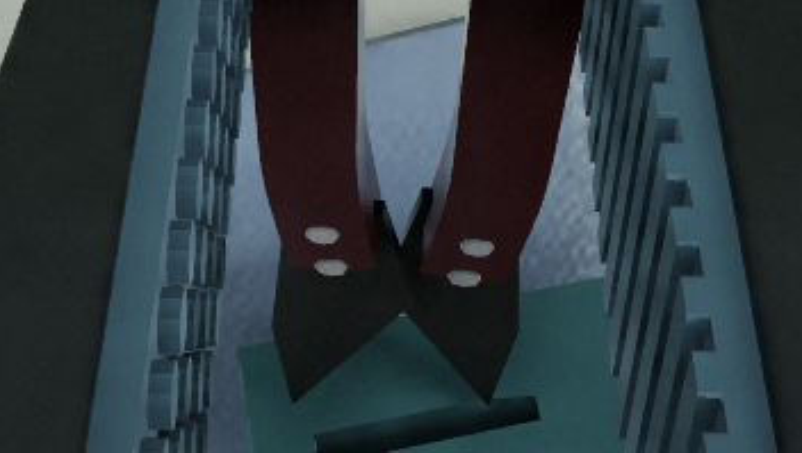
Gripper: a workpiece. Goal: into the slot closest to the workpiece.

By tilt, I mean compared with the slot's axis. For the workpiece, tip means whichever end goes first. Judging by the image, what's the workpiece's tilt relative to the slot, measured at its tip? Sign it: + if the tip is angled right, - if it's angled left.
-4°

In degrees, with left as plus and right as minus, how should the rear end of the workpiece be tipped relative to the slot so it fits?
+4°

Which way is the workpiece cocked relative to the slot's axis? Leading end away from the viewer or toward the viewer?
away

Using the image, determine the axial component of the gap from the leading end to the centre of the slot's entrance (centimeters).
0.23

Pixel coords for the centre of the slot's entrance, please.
(427, 427)

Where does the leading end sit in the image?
(391, 398)

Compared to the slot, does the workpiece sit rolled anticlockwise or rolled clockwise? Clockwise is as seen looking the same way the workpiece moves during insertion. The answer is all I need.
clockwise

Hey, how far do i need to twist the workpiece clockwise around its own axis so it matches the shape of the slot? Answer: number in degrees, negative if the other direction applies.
-10

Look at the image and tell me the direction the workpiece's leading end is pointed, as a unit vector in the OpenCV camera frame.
[-0.03, 0.56, 0.83]

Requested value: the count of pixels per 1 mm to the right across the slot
8.8

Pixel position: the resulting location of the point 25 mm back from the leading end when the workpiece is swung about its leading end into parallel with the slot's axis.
(379, 301)

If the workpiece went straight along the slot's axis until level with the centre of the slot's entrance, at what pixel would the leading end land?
(392, 407)

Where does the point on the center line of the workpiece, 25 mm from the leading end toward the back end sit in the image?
(396, 311)

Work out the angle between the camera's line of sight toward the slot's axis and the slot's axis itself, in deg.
22

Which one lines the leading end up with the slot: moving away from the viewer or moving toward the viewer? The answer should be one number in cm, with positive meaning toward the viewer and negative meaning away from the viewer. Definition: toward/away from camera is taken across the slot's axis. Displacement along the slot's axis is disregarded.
0.29

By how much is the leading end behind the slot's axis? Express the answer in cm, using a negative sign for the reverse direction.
0.29
